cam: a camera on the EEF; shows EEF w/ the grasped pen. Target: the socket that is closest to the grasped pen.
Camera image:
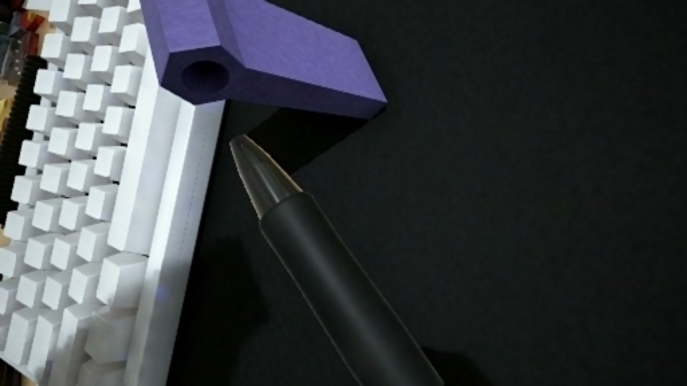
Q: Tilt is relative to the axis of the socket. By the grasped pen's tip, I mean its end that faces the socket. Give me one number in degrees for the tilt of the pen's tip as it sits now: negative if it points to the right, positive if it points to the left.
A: +15°
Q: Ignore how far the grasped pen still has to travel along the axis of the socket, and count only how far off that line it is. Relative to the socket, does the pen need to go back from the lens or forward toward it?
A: Back from the lens, 3.6 mm.
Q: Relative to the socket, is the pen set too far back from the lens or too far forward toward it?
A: Too far forward toward the lens, 3.6 mm.
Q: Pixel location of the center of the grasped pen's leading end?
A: [238, 141]
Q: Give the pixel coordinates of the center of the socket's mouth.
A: [206, 78]
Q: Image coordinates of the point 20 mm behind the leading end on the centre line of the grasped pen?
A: [293, 221]
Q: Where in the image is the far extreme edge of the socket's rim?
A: [211, 93]
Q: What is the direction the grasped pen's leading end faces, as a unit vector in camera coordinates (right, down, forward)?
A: [-0.59, -0.78, 0.23]
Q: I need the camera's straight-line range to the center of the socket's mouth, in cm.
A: 8.0 cm
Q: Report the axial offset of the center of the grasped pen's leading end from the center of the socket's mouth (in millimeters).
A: 19.9
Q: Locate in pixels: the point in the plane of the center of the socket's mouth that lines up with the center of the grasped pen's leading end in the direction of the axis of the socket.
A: [214, 64]
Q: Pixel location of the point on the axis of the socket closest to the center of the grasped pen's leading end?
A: [228, 152]
